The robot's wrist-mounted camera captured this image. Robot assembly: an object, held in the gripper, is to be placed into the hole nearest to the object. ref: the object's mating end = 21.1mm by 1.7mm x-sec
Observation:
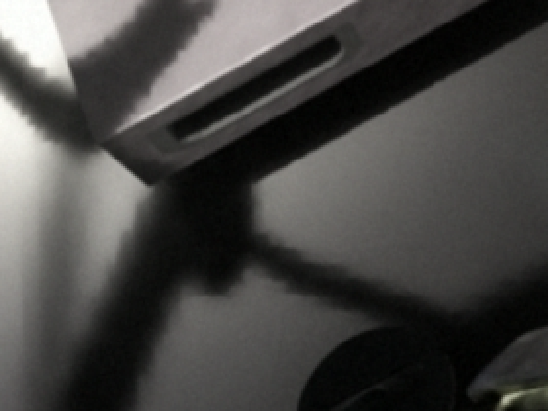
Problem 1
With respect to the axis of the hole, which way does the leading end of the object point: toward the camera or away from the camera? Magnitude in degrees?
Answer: away, 15 degrees
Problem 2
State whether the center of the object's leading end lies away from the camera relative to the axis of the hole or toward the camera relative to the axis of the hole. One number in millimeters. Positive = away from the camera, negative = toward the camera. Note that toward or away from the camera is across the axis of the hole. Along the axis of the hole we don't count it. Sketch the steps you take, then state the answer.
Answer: Leading end at [351, 338], hole at [258, 91]
Gap along the axis ≈ 33.1 mm
Pushed straight in, it lands at [267, 142]
Its miss has a component of 50.1 px away from the camera
Scale that way ≈ 3.86 px/mm
Offset = 50.1 / 3.86 = 13.0 mm
Final answer: 13.0
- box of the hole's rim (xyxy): [167, 36, 344, 141]
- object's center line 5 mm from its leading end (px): [362, 367]
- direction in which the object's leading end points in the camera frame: [-0.32, -0.59, 0.74]
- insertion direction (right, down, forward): [-0.39, -0.75, 0.54]
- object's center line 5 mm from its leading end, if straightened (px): [365, 371]
